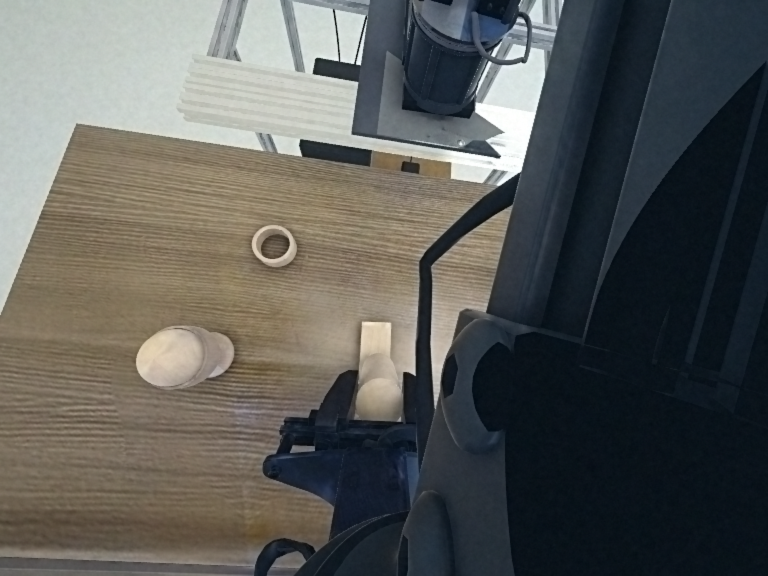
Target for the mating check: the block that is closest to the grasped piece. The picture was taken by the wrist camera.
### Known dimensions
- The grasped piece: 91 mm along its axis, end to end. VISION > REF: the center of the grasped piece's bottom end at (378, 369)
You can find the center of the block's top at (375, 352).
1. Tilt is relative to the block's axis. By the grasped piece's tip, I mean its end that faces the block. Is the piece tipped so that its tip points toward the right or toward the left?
Its tip points toward the right.
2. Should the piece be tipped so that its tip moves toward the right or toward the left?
Its tip should move toward the left.
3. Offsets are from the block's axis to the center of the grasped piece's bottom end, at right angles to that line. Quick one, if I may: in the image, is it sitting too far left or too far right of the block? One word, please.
right
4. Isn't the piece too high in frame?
No
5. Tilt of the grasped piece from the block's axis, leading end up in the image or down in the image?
Up
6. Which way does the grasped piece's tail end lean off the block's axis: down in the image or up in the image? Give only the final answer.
Down
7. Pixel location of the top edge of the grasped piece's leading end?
(378, 353)
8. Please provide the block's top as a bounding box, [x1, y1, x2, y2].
[358, 321, 391, 385]
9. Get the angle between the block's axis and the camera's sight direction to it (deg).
4.3°
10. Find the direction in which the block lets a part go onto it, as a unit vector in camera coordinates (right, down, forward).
[-0.10, 0.20, 0.97]
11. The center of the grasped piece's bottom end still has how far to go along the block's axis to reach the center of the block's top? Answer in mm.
Can't tell exactly from nearly end-on: probably 1 to 30 mm. A look from the side would help.
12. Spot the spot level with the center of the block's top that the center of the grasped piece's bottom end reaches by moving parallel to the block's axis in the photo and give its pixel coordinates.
(377, 368)
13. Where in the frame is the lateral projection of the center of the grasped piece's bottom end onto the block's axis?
(376, 352)
